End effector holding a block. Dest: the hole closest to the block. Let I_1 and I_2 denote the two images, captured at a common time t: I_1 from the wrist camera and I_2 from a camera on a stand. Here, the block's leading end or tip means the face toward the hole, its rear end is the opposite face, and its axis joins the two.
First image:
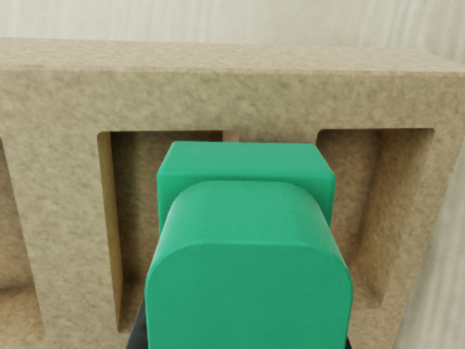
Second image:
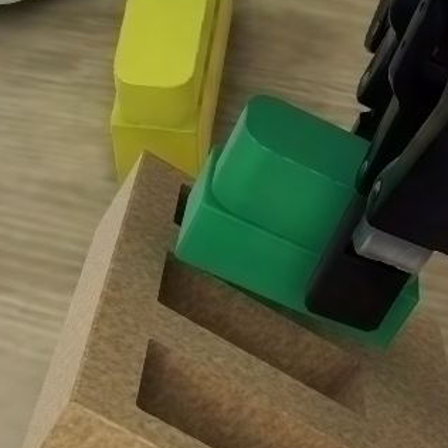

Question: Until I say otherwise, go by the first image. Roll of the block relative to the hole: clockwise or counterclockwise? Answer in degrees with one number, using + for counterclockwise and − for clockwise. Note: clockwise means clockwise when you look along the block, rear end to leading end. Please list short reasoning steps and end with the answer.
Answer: Across its leading end, its midline runs from [175, 264] to [304, 267]
Matched to the hole, that would run from [175, 262] to [304, 268]
So it's rolled about 2° counterclockwise
So: 2

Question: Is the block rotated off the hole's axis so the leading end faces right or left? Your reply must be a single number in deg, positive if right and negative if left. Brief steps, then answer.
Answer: Leading end at [239, 265]
20 mm back along its center line: [241, 324]
If it were straight, that would be at [258, 331]
The difference has a component of 16.5 px left
At about 5.02 px/mm, that's 16.5 / 5.02 = 3.3 mm
Its rear end leans asin(3.3 / 20) = 9° that way, so its leading end points right
So: 9

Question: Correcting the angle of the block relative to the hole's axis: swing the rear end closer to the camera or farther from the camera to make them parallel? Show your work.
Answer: Leading end at [239, 265]
20 mm back along its center line: [241, 324]
If it were straight, that would be at [258, 331]
The difference has a component of 9.2 px closer to the camera
At about 3.47 px/mm, that's 9.2 / 3.47 = 2.7 mm
Its rear end leans asin(2.7 / 20) = 8° that way, so its leading end points farther from the camera
So: Farther

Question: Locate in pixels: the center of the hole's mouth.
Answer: [171, 243]

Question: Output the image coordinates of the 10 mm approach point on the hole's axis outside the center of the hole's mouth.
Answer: [173, 268]

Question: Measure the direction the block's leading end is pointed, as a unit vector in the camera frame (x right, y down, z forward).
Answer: [0.01, -0.36, 0.93]

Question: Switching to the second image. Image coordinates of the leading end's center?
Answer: [285, 271]

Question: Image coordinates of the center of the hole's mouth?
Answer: [265, 332]

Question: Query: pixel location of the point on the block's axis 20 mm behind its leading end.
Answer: [319, 216]

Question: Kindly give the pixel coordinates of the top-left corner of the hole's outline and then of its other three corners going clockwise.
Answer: [167, 249], [360, 360], [366, 419], [156, 301]

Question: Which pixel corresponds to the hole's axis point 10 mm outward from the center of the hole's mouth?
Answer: [285, 304]

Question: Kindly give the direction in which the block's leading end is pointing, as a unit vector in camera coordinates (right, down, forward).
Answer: [-0.41, 0.66, 0.63]

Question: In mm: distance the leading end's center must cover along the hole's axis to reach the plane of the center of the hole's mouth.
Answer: 12.0 mm

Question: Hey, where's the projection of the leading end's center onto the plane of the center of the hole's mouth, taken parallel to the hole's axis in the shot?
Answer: [262, 304]

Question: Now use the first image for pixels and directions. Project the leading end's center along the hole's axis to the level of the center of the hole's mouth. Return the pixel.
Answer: [231, 236]
